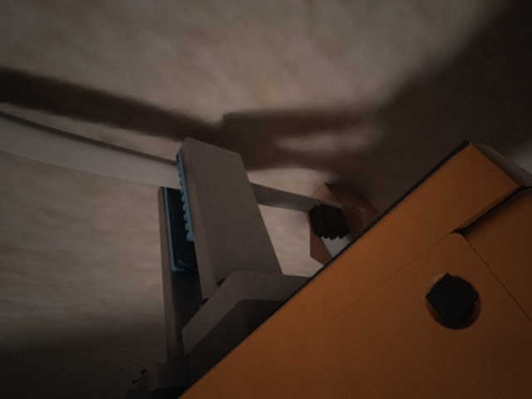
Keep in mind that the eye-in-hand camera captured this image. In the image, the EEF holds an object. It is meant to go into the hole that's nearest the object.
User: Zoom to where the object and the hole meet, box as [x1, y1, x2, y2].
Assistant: [220, 140, 410, 330]
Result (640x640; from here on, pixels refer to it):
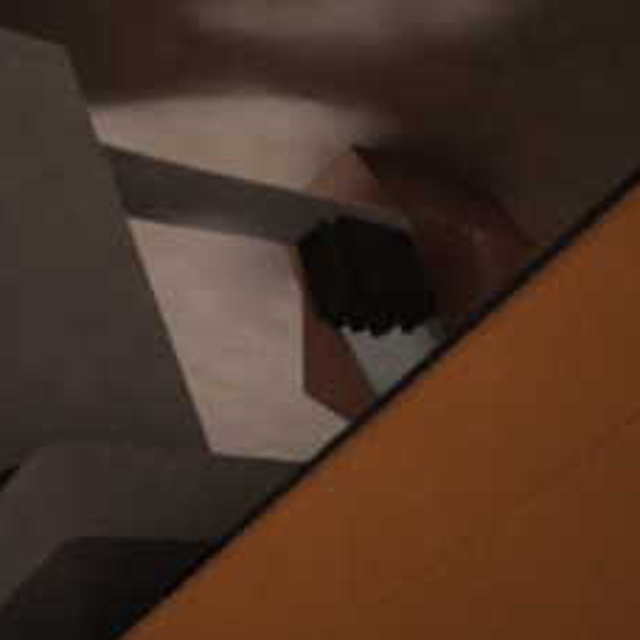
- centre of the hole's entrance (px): (386, 320)
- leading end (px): (412, 280)
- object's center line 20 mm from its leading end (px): (320, 258)
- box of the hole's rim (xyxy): [326, 240, 453, 402]
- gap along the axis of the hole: 4 mm
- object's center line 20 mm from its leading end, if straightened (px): (331, 260)
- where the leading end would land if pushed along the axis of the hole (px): (428, 284)
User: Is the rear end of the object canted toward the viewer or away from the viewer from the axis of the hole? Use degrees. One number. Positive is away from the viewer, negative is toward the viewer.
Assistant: 6.6
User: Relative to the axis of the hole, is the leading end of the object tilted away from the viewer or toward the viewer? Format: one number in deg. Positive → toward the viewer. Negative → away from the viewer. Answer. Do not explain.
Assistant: 6.6
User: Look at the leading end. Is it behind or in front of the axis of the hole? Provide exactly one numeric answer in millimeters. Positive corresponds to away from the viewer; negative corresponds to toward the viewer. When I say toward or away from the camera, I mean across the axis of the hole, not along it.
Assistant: -7
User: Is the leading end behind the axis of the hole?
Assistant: no
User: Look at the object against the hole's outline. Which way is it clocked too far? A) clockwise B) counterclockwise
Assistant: A
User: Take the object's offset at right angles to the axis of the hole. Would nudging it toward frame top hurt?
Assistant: Yes
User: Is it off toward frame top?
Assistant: Yes
